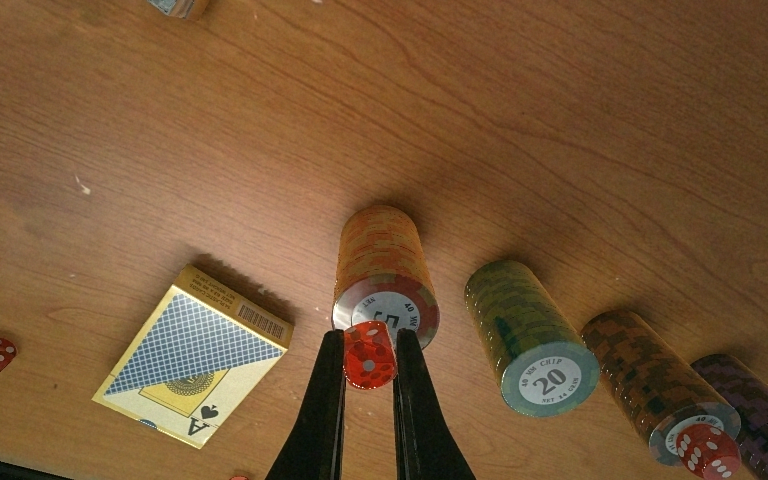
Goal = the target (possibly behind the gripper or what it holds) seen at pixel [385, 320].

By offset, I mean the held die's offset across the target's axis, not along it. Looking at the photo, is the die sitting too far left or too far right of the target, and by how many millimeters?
Too far left, 6.5 mm

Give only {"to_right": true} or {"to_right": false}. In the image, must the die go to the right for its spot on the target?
{"to_right": true}

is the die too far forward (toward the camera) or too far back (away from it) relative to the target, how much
too far forward, 1.2 mm

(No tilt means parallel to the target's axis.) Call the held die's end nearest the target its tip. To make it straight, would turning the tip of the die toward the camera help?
Yes
